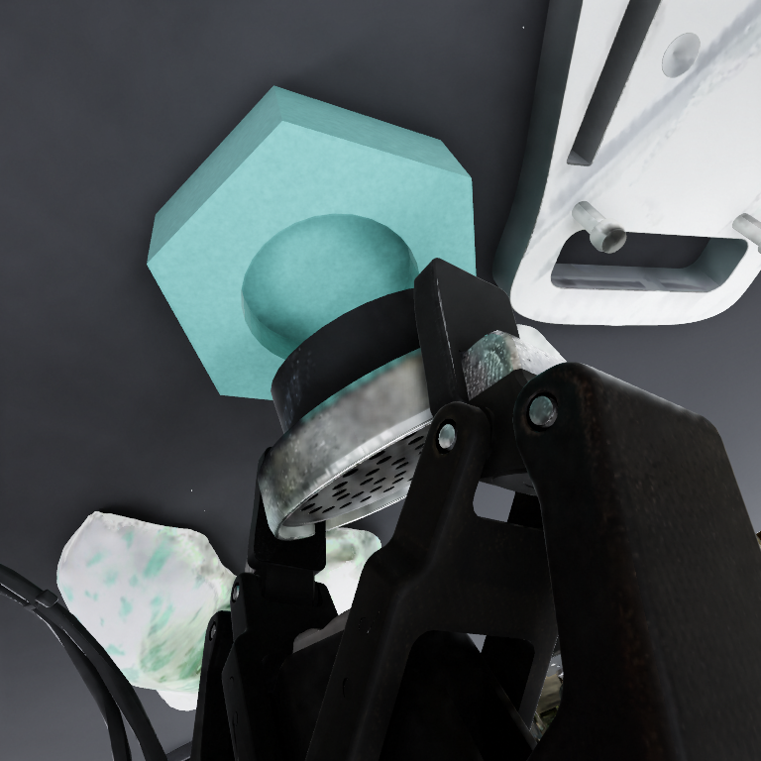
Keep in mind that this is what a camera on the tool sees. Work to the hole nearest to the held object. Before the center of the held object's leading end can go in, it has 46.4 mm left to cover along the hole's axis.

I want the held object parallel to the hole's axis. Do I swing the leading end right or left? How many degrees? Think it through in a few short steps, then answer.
Leading end at [368, 353]
30 mm back along its center line: [416, 441]
If it were straight, that would be at [391, 428]
The difference has a component of 22.0 px right
At about 3.75 px/mm, that's 22.0 / 3.75 = 5.9 mm
Its back end leans asin(5.9 / 30) = 11° that way, so its leading end points left
=> Right, 11°

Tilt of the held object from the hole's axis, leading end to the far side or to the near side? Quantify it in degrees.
Near side, 25°

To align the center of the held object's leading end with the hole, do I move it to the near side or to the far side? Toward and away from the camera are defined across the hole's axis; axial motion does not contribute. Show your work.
Leading end at [368, 353], hole at [333, 298]
Gap along the axis ≈ 46.4 mm
Pushed straight in, it lands at [342, 270]
Its miss has a component of 24.6 px to the near side
Scale that way ≈ 2.32 px/mm
Offset = 24.6 / 2.32 = 10.6 mm
=> Far side

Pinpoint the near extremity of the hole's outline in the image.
[308, 217]

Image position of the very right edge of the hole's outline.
[420, 274]

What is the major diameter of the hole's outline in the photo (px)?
181 px

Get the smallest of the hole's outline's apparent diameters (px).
150 px

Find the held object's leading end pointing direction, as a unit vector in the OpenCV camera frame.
[-0.45, -0.83, 0.33]
